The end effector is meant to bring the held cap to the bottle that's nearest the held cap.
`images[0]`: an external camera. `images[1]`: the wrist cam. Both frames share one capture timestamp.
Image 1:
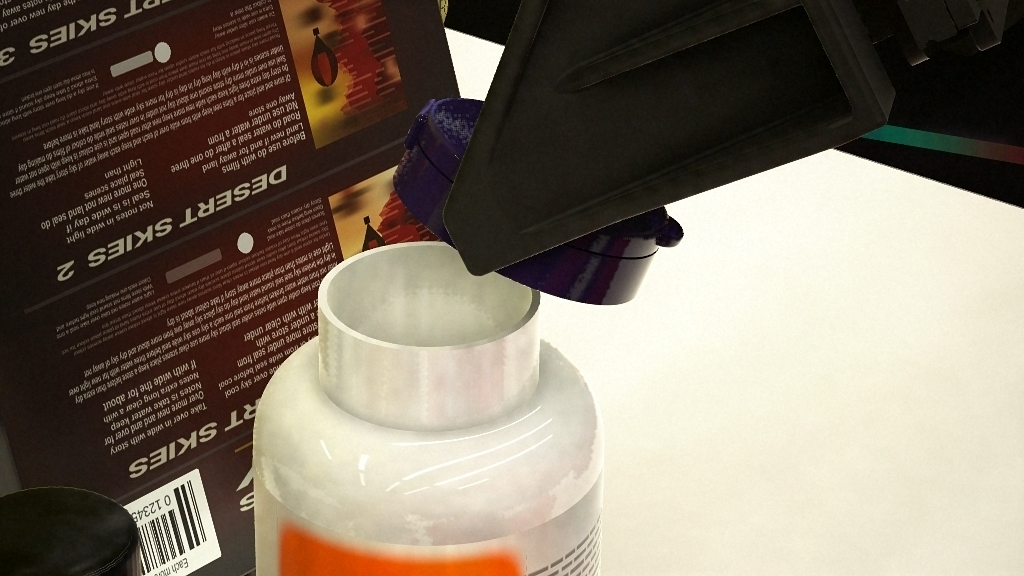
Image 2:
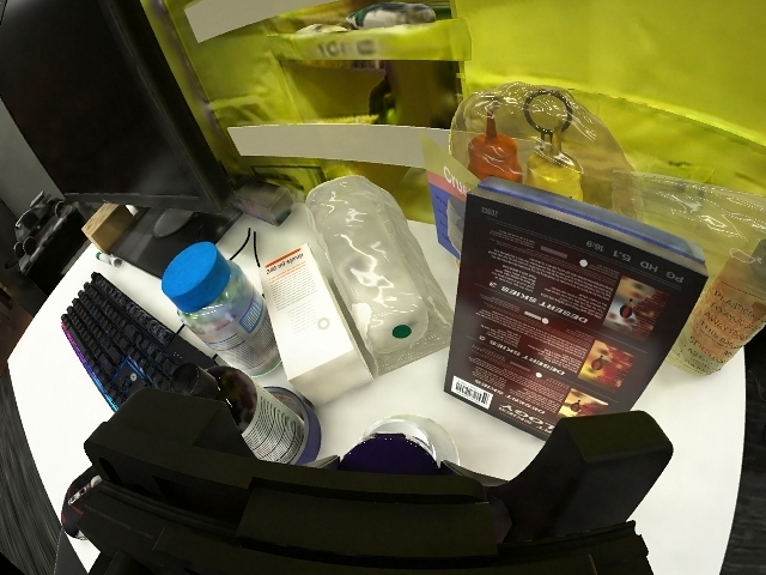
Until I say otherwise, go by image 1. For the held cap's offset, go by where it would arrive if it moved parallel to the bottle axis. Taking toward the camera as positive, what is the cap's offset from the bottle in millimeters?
2 mm

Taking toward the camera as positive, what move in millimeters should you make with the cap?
-2 mm

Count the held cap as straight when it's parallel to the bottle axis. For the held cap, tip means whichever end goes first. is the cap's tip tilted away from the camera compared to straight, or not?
no

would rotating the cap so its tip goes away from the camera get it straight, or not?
yes

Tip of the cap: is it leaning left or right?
Left.

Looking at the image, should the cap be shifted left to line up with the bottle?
Yes
